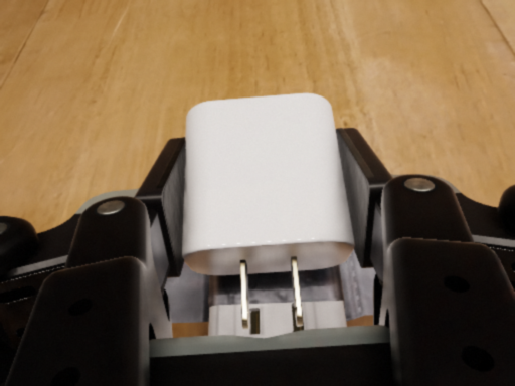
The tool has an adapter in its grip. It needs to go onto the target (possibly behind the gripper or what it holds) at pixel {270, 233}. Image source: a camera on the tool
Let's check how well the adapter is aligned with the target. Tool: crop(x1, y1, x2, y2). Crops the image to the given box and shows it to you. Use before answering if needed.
crop(110, 20, 430, 340)
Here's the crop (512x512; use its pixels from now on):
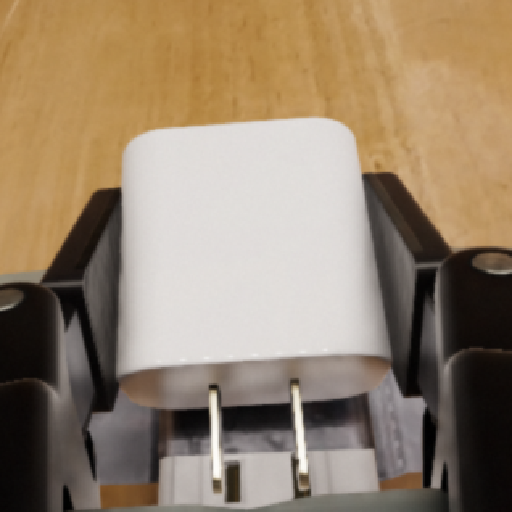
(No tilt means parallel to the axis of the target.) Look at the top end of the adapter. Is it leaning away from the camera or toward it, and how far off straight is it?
Toward the camera, 10 degrees
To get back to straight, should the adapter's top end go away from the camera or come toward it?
Away
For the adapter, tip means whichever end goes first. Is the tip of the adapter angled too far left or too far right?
Too far left
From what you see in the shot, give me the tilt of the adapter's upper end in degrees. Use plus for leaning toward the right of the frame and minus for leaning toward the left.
3°
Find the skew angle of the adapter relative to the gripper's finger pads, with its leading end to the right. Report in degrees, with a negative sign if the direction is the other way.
0
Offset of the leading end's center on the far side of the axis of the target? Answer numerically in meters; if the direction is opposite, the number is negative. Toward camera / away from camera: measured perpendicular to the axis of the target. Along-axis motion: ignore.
0.0030
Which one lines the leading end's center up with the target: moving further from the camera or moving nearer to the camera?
nearer
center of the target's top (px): [257, 341]
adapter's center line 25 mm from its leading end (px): [243, 238]
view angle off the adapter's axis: 23°
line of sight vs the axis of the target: 29°
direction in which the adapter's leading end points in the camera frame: [0.05, 0.42, 0.91]
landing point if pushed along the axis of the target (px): [256, 328]
